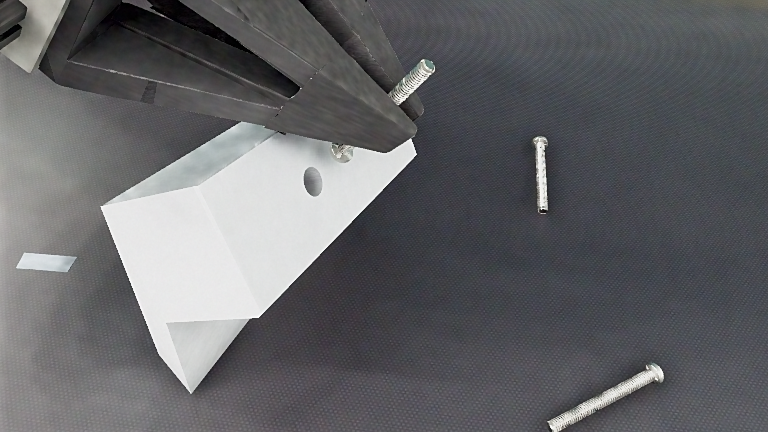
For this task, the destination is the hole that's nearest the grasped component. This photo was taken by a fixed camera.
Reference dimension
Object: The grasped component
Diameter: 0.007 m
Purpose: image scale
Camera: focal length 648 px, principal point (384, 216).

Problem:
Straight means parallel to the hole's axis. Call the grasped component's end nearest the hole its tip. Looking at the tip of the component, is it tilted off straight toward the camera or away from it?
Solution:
Away

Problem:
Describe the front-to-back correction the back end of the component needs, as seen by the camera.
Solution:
Leaning away from the camera

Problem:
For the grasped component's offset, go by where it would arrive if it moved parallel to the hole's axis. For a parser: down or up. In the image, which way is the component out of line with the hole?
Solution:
up

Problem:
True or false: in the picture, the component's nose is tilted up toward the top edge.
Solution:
False

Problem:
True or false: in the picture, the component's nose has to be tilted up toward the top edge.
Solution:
True

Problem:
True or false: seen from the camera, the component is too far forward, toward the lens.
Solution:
False

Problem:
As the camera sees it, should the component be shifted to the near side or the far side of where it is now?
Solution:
the near side
